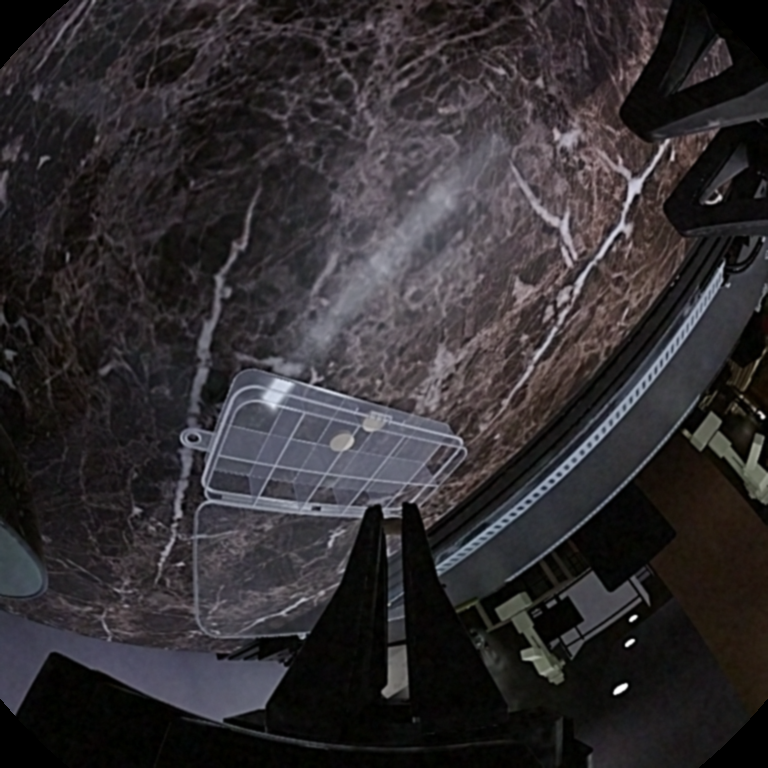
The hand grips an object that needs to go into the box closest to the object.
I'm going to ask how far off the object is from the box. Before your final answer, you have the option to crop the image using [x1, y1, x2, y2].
[270, 380, 440, 550]
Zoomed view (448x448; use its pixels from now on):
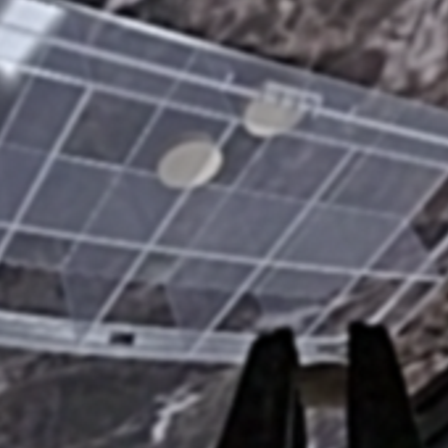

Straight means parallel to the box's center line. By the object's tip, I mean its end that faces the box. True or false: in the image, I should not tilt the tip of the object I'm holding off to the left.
False

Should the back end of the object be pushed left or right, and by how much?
Right, 22°

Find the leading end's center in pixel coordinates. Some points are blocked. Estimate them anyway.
(327, 368)

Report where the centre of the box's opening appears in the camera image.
(251, 198)

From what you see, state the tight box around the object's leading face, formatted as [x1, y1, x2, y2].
[286, 351, 367, 384]

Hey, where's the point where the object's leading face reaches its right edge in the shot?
(367, 364)

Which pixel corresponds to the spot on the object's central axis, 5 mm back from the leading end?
(327, 399)

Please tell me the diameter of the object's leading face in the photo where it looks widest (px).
80 px

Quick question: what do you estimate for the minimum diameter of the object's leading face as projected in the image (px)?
32 px

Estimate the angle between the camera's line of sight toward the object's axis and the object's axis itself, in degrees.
66 degrees

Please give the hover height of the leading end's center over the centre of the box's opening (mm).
35.1 mm

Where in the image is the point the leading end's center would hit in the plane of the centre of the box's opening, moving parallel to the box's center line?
(250, 199)
